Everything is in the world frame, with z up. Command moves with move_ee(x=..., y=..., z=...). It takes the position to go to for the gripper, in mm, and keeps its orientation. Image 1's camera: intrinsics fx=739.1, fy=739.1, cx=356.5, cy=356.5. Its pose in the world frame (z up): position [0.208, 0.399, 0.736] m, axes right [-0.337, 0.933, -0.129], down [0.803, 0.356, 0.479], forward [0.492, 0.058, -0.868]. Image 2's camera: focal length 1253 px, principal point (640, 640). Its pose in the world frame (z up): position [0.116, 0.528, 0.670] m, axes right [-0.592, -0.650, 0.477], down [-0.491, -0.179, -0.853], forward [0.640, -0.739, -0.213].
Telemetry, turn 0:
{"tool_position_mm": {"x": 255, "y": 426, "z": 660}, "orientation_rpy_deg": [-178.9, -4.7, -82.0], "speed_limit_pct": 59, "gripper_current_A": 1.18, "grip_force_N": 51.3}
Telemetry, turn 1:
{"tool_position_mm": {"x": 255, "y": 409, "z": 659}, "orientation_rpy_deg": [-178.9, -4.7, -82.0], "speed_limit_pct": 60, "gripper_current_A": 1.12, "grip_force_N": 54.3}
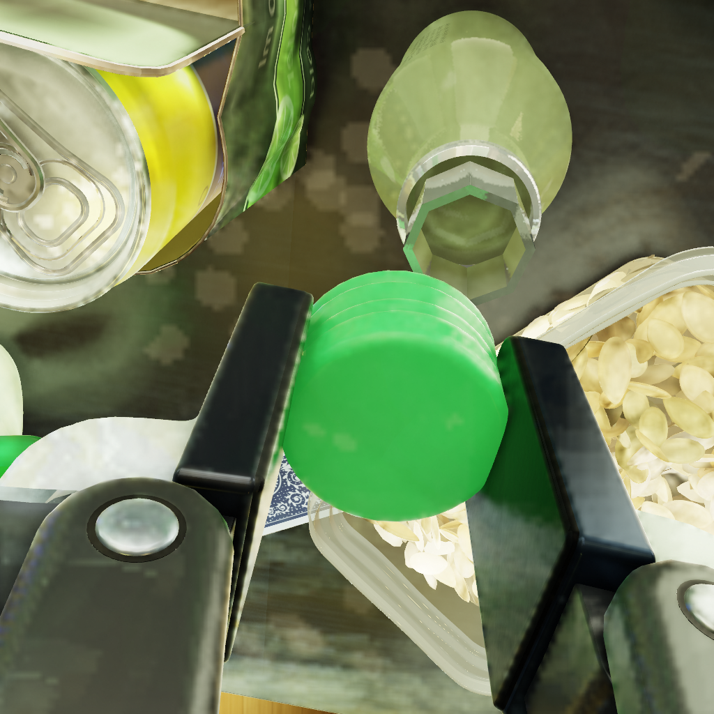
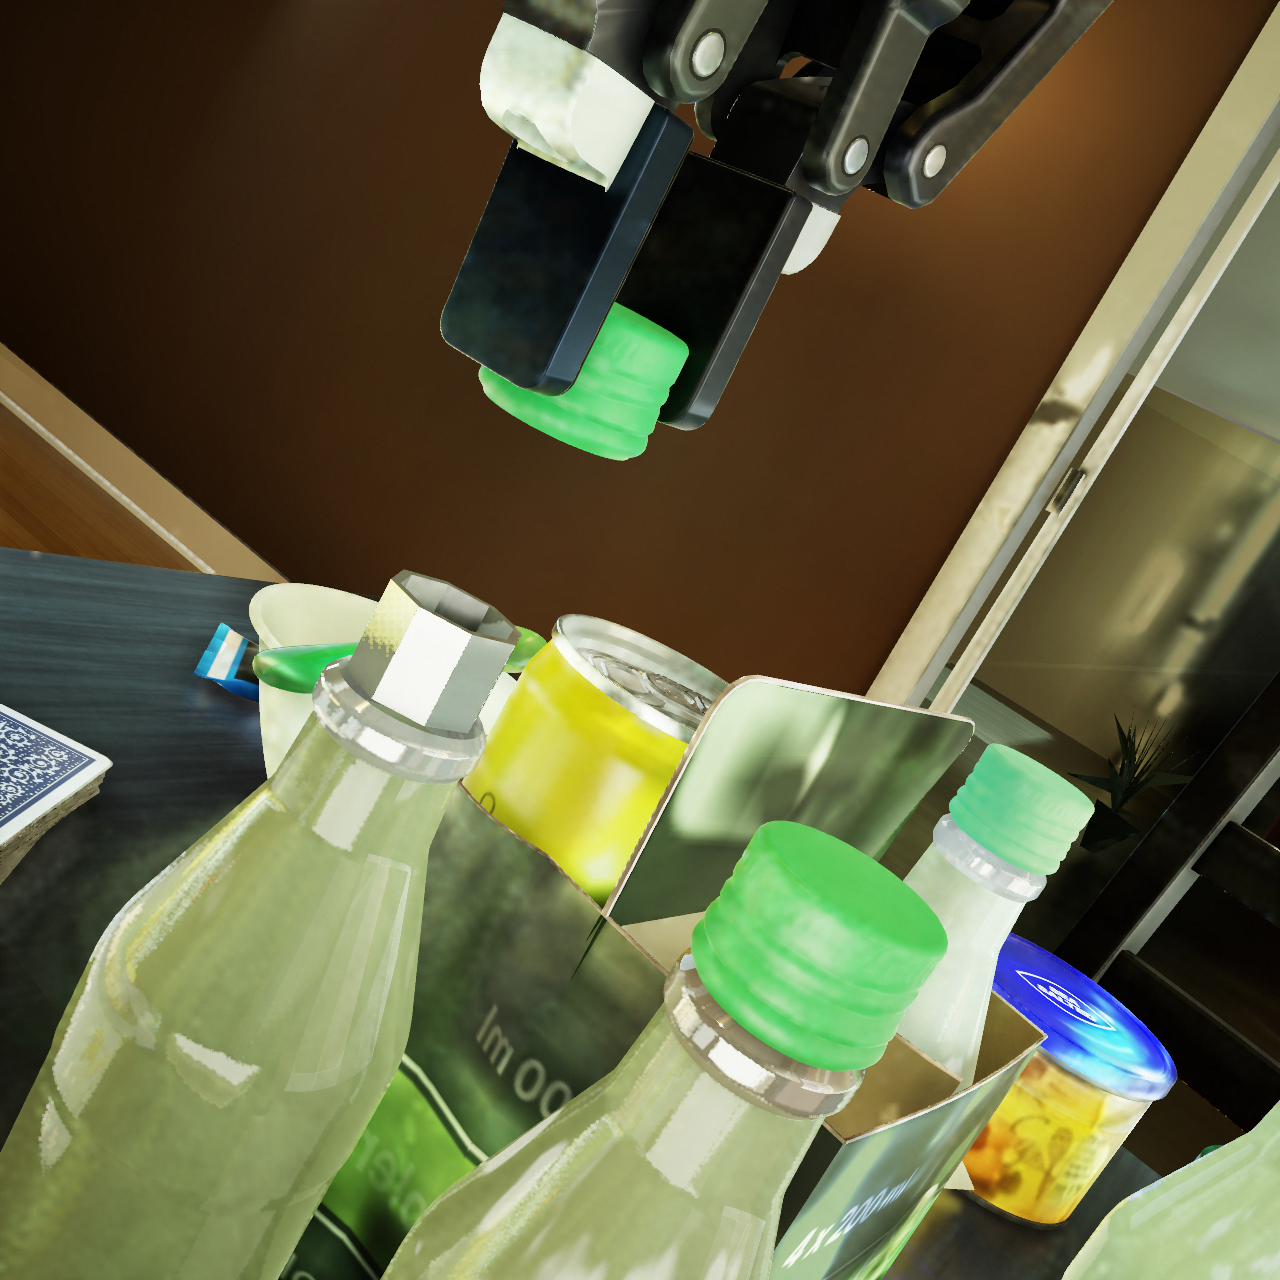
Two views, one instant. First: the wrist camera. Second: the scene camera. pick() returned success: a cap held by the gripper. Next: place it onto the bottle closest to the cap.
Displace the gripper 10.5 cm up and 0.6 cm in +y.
move_ee(x=255, y=415, z=764)
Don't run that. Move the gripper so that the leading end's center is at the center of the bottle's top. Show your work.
Now at {"x": 255, "y": 409, "z": 659}
Move by {"x": -8, "y": 7, "z": -28}
x: 255 - 8 = 247
y: 409 + 7 = 416
z: 659 - 28 = 631
=> move_ee(x=247, y=416, z=631)
